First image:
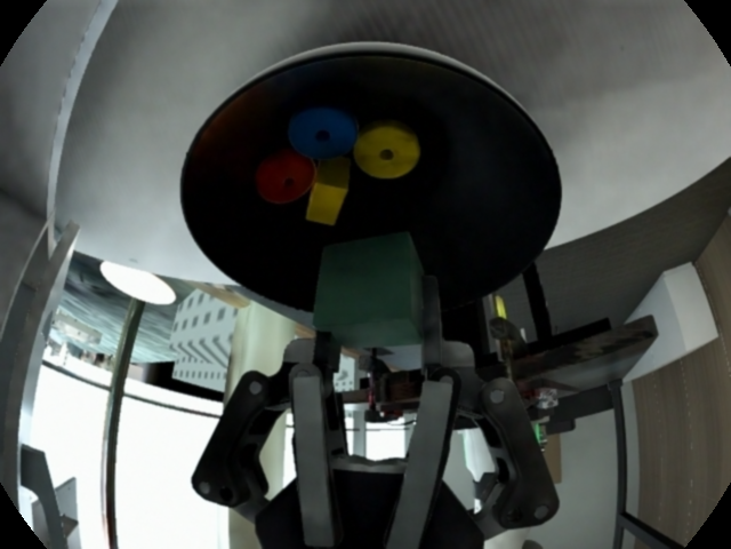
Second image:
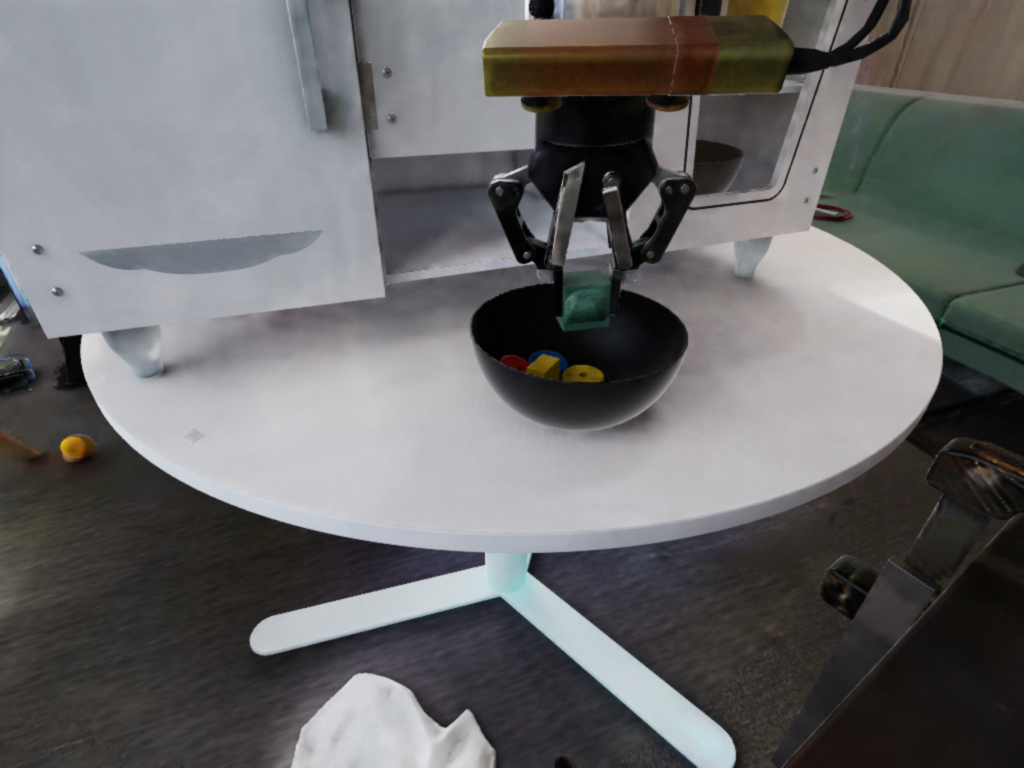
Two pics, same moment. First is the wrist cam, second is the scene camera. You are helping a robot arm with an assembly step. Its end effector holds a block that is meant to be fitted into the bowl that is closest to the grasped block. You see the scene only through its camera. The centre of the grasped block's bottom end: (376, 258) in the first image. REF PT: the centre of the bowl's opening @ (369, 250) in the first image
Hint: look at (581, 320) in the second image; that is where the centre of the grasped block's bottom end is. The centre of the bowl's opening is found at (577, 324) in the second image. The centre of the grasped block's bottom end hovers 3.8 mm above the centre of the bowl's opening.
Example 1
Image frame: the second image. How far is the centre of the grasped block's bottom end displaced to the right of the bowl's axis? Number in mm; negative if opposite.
2.8

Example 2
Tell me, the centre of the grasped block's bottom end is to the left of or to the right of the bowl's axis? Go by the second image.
right

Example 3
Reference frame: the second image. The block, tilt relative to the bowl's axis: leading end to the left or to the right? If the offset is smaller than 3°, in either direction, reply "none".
none

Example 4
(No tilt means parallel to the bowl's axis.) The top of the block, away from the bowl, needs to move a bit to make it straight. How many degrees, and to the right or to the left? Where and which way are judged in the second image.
2° to the right

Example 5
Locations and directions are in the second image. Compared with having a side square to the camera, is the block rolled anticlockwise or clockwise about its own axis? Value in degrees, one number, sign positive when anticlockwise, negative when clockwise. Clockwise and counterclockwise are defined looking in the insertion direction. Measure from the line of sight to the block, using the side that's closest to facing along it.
17

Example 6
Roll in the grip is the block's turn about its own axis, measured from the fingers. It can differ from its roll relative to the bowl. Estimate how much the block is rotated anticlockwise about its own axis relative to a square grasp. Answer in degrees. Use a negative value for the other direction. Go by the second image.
14

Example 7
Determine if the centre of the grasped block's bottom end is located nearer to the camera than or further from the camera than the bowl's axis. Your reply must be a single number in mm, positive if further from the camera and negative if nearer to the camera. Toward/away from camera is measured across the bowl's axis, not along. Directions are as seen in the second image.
-0.6
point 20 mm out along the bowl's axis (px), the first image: (369, 290)
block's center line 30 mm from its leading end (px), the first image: (373, 322)
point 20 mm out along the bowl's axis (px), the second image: (579, 301)
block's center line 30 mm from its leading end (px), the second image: (582, 285)
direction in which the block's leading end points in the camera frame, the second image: [0.03, 0.84, 0.54]
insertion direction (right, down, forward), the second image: [-0.01, 0.84, 0.55]
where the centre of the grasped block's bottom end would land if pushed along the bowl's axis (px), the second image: (580, 325)
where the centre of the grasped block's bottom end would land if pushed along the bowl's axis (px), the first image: (376, 251)
